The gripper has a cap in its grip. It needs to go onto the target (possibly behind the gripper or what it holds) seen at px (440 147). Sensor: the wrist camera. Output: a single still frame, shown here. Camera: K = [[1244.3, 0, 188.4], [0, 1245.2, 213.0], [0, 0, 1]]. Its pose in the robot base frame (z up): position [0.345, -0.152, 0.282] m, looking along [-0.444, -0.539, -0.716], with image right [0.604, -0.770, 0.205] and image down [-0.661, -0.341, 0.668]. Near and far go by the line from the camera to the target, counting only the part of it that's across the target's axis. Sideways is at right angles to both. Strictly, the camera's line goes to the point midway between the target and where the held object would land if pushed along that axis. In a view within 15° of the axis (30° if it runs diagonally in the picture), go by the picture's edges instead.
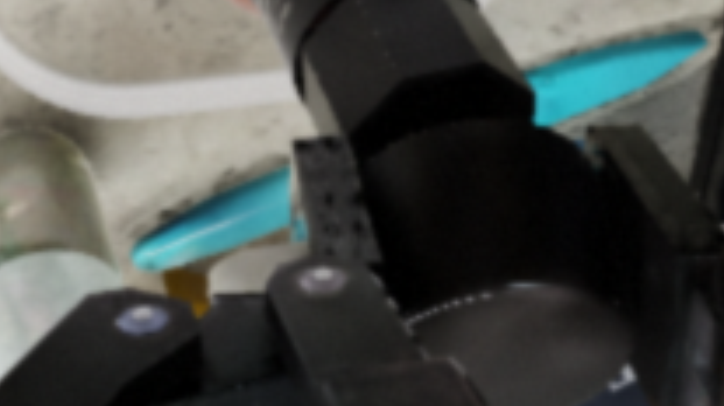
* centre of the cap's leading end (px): [463, 204]
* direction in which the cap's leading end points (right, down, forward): [-0.02, -0.77, 0.64]
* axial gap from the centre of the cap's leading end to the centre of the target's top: 9 mm
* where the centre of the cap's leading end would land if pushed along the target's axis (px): [438, 159]
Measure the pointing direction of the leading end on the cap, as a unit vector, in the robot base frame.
[0.21, -0.07, -0.97]
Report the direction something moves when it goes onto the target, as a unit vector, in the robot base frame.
[0.00, 0.00, -1.00]
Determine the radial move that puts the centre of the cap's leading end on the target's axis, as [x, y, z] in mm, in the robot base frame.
[1.8, 1.4, 0.0]
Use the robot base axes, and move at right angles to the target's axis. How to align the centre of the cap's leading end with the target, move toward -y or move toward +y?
+y
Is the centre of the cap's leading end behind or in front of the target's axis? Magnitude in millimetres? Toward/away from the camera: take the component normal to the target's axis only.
2 mm behind
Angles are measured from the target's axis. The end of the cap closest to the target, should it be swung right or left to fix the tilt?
It should be swung left.
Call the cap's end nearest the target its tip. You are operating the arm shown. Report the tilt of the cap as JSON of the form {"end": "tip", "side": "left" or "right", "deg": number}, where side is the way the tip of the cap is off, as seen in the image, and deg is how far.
{"end": "tip", "side": "right", "deg": 13}
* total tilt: 13°
